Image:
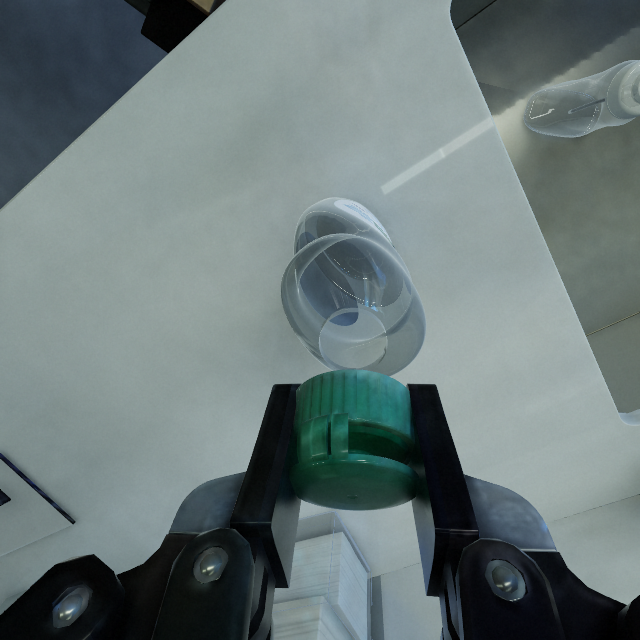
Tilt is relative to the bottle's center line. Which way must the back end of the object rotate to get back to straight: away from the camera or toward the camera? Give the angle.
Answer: Toward the camera, 24°
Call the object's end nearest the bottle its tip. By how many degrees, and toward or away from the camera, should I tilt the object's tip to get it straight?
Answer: 24 degrees, away from the camera.
